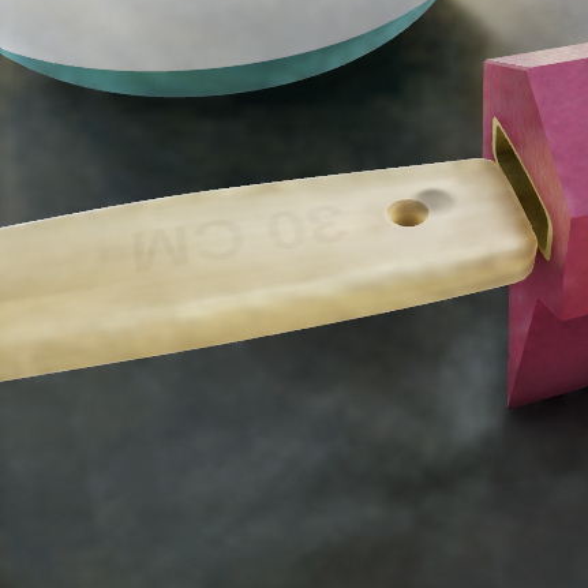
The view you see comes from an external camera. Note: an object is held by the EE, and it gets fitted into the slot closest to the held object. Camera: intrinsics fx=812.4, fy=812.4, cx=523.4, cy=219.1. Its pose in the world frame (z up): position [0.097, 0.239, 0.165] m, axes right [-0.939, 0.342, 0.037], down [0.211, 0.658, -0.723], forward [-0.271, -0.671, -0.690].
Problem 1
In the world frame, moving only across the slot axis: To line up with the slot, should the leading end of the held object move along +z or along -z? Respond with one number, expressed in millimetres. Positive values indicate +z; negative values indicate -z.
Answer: 2.4
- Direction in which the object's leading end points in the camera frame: [0.93, -0.15, 0.34]

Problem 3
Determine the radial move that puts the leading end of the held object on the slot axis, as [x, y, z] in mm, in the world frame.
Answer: [0.0, -4.1, 2.4]
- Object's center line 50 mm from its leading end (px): (208, 263)

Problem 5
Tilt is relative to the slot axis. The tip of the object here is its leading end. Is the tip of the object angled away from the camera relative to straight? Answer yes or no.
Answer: yes

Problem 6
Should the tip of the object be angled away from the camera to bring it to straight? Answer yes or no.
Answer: no
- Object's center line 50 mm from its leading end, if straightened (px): (213, 281)
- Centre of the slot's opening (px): (519, 186)

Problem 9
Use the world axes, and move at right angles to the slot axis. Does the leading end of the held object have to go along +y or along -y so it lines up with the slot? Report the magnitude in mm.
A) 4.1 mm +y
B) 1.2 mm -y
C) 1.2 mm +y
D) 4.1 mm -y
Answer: D

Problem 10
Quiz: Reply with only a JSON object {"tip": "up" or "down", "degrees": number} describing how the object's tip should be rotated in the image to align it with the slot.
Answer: {"tip": "up", "degrees": 3}

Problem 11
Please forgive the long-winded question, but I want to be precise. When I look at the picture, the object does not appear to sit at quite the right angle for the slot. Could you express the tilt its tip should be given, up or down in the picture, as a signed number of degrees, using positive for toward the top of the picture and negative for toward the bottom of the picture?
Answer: +3°

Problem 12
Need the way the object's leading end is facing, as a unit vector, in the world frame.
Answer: [-1.00, -0.01, -0.09]

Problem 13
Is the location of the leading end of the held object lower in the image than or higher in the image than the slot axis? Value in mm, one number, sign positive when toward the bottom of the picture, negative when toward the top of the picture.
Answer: 4.6
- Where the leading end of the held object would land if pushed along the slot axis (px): (527, 211)
